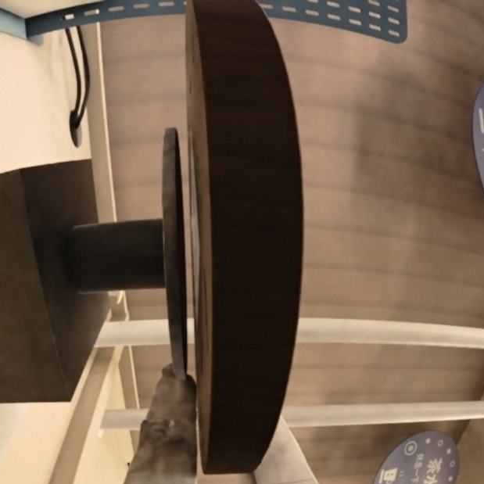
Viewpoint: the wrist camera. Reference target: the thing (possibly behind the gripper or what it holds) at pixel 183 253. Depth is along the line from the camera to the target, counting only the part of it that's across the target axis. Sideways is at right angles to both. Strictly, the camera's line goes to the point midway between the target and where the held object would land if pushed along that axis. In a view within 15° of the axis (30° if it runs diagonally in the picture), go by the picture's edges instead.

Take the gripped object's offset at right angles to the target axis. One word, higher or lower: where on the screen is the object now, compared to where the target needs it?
higher
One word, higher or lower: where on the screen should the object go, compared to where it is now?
lower
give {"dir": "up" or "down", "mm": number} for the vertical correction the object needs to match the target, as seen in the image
{"dir": "down", "mm": 5.9}
